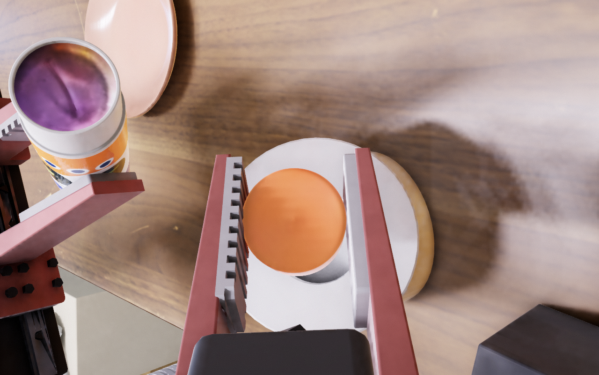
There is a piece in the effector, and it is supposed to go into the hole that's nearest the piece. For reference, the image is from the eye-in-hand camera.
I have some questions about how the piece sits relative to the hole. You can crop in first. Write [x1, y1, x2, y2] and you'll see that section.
[210, 130, 410, 330]
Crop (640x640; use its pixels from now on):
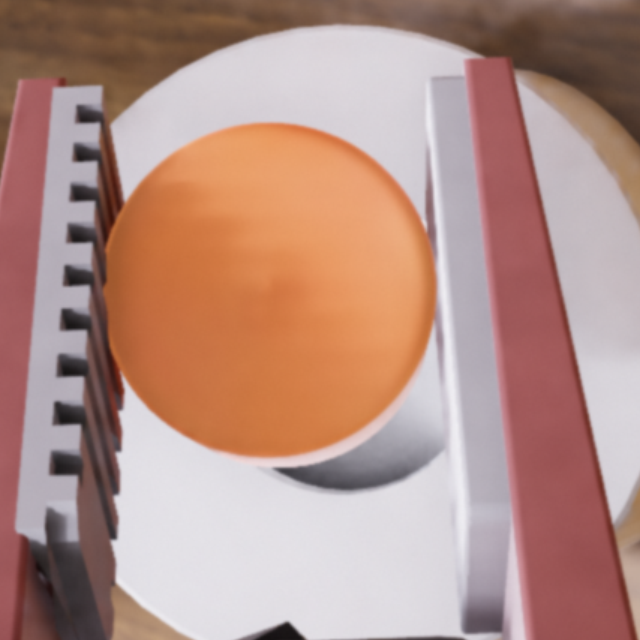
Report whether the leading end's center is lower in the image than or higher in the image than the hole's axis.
higher
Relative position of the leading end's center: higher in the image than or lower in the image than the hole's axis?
higher
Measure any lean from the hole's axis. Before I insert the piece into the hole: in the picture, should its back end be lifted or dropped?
Dropped
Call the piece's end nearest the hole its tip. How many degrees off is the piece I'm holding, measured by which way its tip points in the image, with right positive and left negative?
-1.6°
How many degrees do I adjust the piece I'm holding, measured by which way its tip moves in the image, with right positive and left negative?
1.6°
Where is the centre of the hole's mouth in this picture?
(340, 343)
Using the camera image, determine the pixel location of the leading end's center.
(280, 316)
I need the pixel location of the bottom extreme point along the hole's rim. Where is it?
(341, 494)
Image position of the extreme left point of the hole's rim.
(192, 343)
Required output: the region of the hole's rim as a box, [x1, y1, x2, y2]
[192, 195, 490, 494]
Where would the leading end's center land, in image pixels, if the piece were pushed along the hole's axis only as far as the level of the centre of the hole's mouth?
(298, 332)
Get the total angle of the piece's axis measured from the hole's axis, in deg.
2.7°
